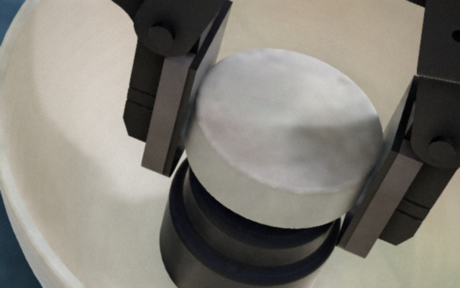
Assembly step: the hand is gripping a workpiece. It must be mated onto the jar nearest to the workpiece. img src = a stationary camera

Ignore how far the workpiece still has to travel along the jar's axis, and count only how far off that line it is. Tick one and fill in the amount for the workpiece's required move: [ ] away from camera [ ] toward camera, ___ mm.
Toward camera, 1.6 mm
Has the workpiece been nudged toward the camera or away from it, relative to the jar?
Away from it
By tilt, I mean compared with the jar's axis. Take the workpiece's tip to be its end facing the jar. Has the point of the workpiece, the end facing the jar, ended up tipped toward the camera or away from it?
Toward the camera
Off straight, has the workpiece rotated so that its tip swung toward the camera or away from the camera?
Toward the camera
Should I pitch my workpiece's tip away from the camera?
Yes.
